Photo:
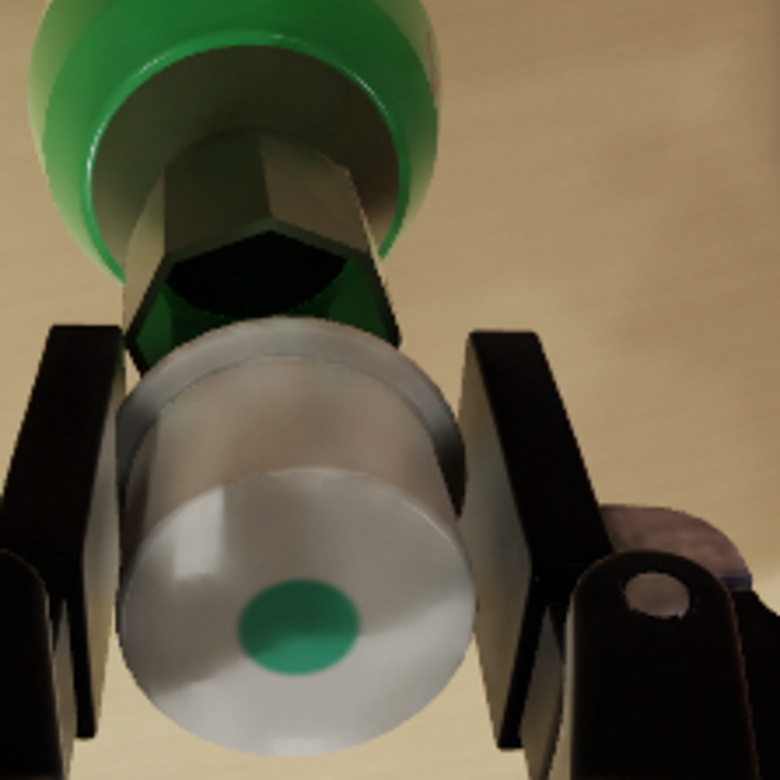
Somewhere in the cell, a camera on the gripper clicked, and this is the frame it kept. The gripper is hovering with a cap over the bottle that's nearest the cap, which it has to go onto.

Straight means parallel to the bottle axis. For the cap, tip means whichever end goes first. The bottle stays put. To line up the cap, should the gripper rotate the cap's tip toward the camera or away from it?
Rotate the tip 10° toward the camera.
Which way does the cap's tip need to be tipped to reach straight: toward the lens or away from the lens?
Toward the lens, by 10°.
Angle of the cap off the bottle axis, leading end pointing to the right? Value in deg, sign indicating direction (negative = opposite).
0
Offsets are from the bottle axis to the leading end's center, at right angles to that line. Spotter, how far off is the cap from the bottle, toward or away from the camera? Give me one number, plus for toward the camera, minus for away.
-6.9 mm
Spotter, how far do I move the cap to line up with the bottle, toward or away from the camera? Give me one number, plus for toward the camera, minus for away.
+6.9 mm
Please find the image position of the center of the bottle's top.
(262, 342)
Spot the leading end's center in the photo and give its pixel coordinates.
(282, 483)
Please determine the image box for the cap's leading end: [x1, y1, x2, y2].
[98, 314, 463, 629]
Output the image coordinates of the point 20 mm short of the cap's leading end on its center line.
(297, 604)
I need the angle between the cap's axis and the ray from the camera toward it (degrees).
31 deg
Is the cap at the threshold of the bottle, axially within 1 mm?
no
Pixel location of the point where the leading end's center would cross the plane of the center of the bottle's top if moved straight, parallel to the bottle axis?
(271, 394)
